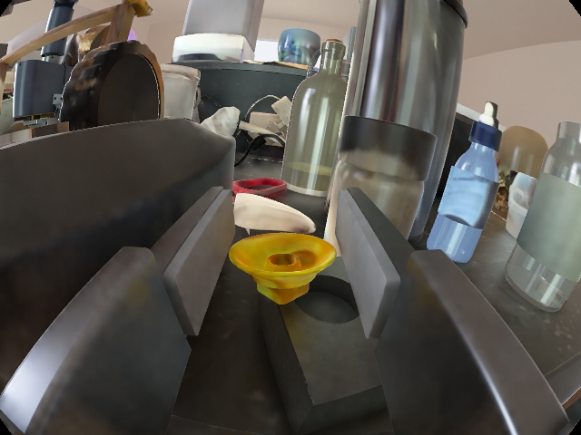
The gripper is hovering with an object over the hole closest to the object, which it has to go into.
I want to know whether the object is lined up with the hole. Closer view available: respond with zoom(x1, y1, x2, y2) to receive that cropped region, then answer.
zoom(160, 145, 450, 435)
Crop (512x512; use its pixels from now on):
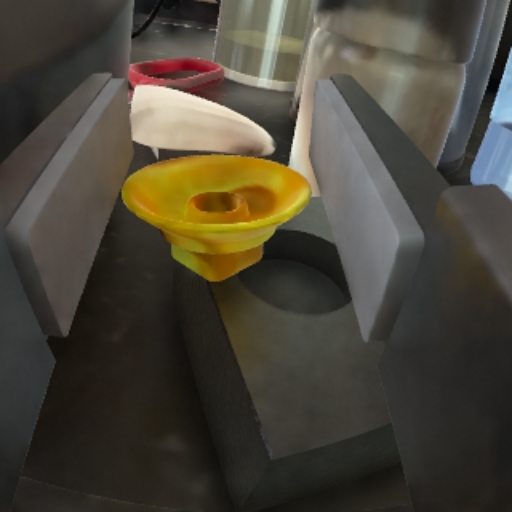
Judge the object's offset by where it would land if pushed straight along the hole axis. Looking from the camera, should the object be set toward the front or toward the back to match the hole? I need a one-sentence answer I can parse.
It should be set toward the back.
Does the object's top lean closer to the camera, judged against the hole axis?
no
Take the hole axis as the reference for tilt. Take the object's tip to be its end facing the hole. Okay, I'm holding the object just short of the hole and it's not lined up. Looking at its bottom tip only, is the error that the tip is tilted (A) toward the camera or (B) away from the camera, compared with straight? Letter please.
A
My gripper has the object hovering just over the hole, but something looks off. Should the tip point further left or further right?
Further left.
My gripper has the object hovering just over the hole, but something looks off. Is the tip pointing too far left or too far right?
Too far right.
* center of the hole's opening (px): (298, 267)
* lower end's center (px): (217, 257)
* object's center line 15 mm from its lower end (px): (216, 192)
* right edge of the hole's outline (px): (360, 279)
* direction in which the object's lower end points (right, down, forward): [-0.01, 0.97, 0.25]
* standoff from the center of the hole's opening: 3.6 mm
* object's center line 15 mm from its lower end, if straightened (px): (227, 198)
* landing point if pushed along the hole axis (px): (214, 269)
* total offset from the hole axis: 19.3 mm
